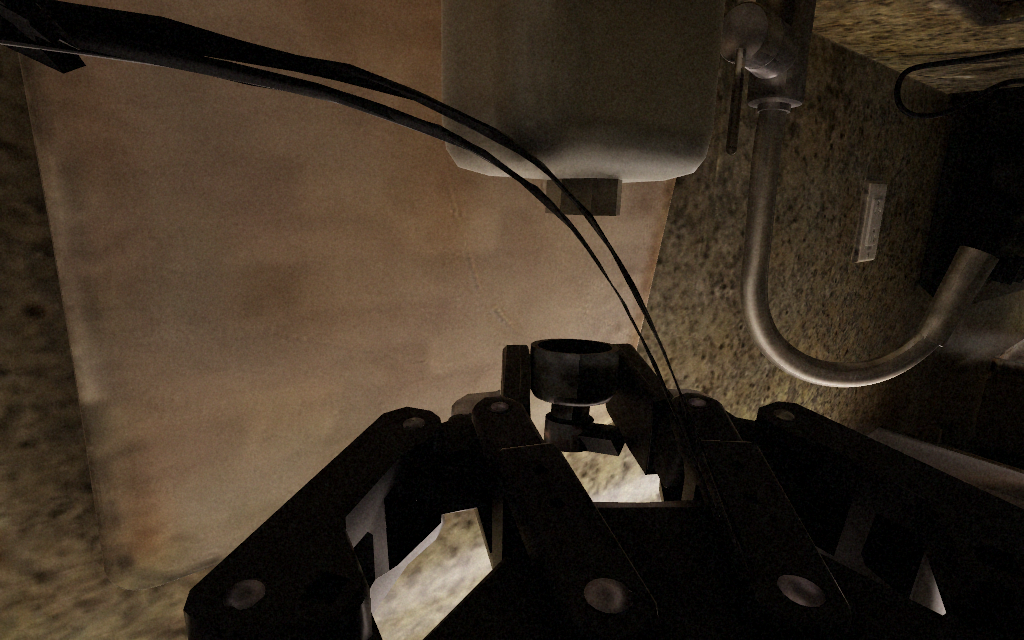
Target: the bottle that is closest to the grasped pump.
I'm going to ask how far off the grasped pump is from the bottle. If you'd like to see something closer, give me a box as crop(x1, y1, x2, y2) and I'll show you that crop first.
crop(430, 170, 770, 510)
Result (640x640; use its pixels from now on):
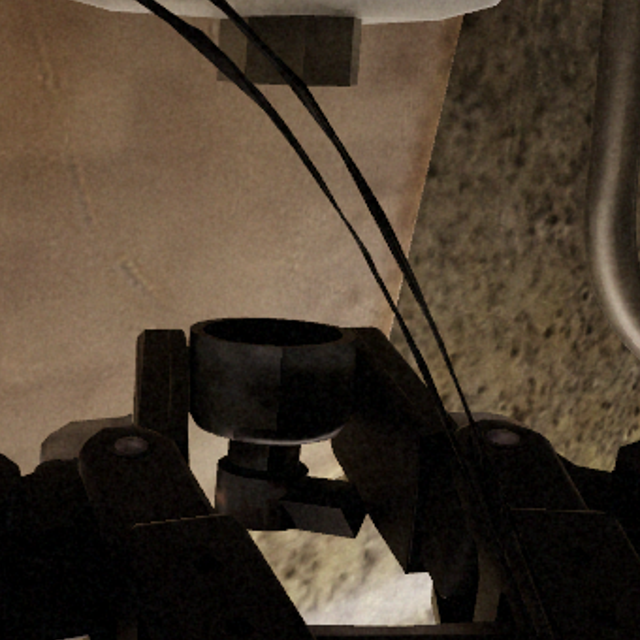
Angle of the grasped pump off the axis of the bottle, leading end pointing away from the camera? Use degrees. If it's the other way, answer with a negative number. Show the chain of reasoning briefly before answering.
Leading end at (272,327)
30 mm back along its center line: (258,513)
If it were straight, that would be at (262,509)
The difference has a component of 4.1 px nearer to the camera
At about 2.71 px/mm, that's 4.1 / 2.71 = 1.5 mm
Its rear end leans asin(1.5 / 30) = 3° that way, so its leading end points further from the camera
So: 3
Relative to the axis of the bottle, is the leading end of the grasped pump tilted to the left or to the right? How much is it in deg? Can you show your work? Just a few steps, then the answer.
Leading end at (272,327)
30 mm back along its center line: (258,513)
If it were straight, that would be at (262,509)
The difference has a component of 3.0 px to the left
At about 6.35 px/mm, that's 3.0 / 6.35 = 0.5 mm
Its rear end leans asin(0.5 / 30) = 1° that way, so its leading end points to the right
So: right, 1°
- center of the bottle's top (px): (287,83)
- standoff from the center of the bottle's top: 37.0 mm
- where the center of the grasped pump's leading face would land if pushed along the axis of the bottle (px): (287,82)
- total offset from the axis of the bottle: 4.7 mm
